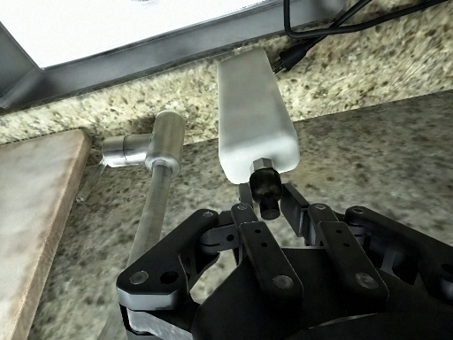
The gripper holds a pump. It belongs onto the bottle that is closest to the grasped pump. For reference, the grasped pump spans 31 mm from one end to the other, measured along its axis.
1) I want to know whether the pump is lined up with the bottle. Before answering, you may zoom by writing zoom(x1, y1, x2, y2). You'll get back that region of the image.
zoom(220, 150, 320, 250)
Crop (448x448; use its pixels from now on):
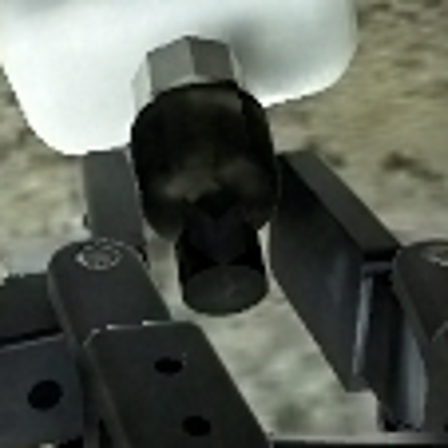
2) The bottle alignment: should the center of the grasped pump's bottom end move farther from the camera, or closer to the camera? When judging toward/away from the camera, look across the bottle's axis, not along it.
farther
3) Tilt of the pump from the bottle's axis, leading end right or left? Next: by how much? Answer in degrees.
right, 0.7 degrees
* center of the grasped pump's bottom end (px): (198, 132)
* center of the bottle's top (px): (193, 112)
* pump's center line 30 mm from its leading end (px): (224, 290)
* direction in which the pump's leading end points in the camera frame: [-0.02, -0.76, 0.65]
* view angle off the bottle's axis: 50.0 degrees
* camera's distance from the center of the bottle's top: 18.0 cm
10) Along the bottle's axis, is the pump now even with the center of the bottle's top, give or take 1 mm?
no
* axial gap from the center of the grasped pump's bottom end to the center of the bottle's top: 7.0 mm
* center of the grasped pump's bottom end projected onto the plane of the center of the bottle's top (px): (192, 101)
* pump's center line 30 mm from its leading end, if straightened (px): (226, 288)
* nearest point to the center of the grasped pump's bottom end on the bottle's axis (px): (199, 143)
